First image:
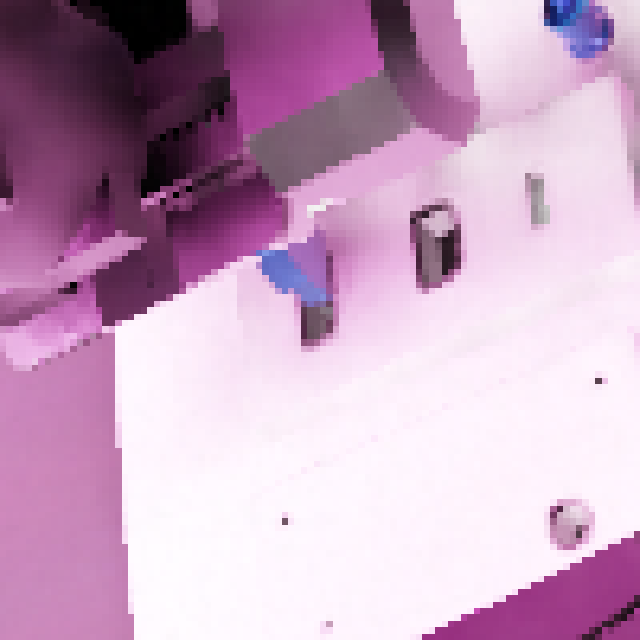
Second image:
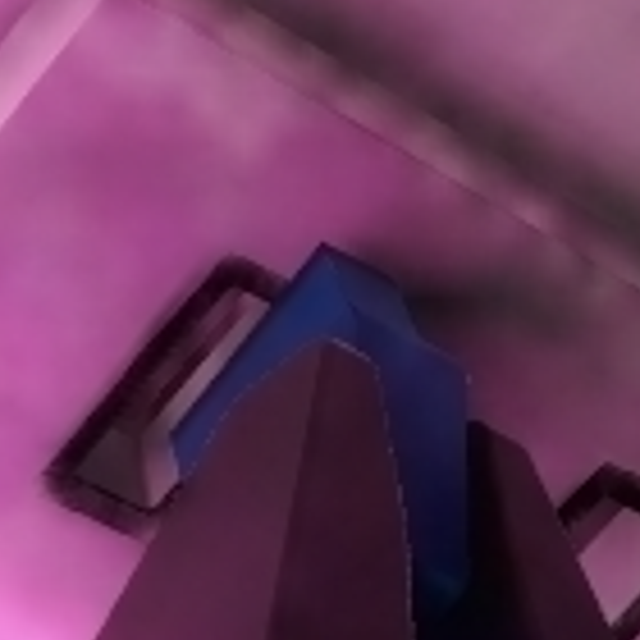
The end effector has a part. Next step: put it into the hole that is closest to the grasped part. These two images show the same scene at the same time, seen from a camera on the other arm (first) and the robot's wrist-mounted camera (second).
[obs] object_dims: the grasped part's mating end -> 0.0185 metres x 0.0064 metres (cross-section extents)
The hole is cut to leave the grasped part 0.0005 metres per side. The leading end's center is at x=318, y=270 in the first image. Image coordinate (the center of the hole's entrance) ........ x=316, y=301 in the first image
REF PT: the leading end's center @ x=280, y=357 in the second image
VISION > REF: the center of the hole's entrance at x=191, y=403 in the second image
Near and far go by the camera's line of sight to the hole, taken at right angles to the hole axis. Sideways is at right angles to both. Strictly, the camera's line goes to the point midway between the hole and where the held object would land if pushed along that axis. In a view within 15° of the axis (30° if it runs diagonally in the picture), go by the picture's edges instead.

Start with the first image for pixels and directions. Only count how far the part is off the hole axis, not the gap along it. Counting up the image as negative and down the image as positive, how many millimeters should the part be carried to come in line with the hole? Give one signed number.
+6.4 mm

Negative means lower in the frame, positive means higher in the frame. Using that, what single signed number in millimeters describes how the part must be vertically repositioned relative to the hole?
-6.4 mm

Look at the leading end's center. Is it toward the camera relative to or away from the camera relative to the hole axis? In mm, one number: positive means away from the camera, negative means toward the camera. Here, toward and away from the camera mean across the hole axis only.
3.8

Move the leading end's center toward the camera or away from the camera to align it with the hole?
toward

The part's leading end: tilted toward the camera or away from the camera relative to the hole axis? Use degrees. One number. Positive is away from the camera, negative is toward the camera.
-1
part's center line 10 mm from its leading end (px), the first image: x=294, y=251
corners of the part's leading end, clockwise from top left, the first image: x=306, y=243, x=326, y=233, x=331, y=298, x=311, y=308
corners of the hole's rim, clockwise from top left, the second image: x=231, y=282, x=316, y=328, x=153, y=519, x=68, y=478
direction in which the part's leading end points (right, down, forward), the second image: [-0.17, -0.42, 0.89]
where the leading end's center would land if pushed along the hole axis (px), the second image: x=277, y=347
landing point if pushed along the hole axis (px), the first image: x=321, y=272

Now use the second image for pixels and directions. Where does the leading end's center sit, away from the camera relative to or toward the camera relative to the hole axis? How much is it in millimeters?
toward, 2.8 mm

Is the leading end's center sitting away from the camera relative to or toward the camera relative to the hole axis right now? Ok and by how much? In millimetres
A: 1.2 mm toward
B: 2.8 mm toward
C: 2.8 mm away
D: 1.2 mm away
B
